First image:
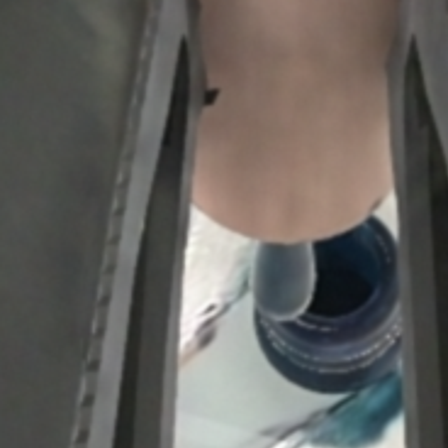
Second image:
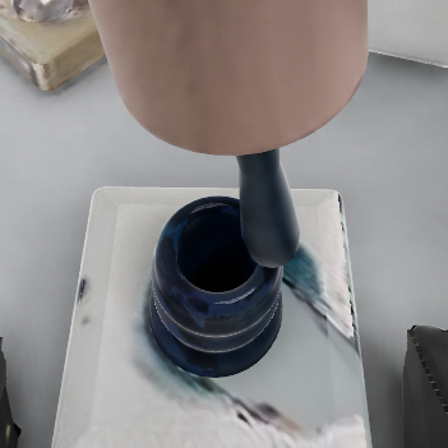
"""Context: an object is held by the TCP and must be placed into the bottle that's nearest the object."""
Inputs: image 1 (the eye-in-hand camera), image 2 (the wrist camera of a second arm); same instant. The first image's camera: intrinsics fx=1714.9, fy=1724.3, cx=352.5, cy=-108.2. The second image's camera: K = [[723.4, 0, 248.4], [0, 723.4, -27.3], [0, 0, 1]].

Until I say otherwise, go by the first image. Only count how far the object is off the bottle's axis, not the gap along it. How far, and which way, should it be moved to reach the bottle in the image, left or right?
4 mm right

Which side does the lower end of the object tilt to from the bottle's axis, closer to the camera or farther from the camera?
Closer

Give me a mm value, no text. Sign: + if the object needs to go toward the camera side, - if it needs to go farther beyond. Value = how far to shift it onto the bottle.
-3

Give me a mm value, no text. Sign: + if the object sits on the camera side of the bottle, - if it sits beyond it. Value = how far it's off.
3

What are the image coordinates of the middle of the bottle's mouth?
(331, 267)

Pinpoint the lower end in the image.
(281, 299)

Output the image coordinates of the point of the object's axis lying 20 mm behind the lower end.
(286, 170)

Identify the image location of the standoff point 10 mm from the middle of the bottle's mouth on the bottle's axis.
(328, 225)

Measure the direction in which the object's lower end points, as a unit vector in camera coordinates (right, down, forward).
[-0.05, 0.61, 0.79]

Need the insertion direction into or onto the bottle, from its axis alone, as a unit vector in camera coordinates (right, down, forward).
[0.01, 0.49, 0.87]

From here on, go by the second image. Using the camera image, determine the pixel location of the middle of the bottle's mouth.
(218, 247)

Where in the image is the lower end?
(273, 248)

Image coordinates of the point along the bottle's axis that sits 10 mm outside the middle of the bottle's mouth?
(219, 188)

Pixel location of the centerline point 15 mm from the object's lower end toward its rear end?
(256, 145)

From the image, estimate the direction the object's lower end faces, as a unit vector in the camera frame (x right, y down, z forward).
[0.11, 0.74, 0.66]

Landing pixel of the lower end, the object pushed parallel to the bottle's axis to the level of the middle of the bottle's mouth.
(270, 273)

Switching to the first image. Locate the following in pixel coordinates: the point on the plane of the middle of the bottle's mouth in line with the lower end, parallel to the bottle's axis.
(284, 316)

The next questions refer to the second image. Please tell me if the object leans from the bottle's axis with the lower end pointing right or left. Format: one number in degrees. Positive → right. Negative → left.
9

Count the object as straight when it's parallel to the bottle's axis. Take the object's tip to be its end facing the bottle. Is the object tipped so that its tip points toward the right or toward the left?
Its tip points toward the right.
